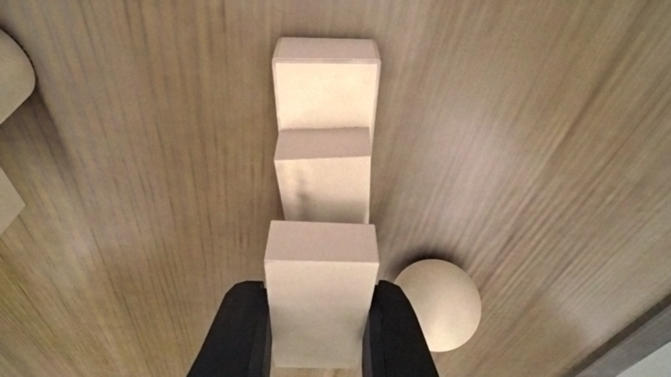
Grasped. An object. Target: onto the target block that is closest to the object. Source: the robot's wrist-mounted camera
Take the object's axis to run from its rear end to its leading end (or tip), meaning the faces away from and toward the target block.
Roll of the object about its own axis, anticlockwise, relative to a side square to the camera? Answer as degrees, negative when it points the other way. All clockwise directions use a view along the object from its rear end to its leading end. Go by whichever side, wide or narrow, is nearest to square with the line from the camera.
-1
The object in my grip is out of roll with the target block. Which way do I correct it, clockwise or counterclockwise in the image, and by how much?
Counterclockwise, by 6°.
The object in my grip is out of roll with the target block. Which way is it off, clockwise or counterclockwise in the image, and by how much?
Clockwise, by 6°.
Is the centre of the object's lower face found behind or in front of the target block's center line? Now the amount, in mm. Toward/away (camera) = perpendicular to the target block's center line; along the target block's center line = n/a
behind, 13 mm
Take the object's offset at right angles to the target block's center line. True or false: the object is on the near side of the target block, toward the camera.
False
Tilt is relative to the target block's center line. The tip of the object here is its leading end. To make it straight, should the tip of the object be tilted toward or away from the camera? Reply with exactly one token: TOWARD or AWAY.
TOWARD
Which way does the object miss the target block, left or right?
left
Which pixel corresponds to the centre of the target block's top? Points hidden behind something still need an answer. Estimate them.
(327, 227)
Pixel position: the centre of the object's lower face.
(319, 285)
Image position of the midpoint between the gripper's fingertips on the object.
(319, 295)
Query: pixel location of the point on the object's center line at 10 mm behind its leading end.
(319, 311)
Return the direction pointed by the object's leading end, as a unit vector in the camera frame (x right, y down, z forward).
[-0.01, -0.66, 0.75]
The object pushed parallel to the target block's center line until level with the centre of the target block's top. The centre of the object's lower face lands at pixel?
(319, 251)
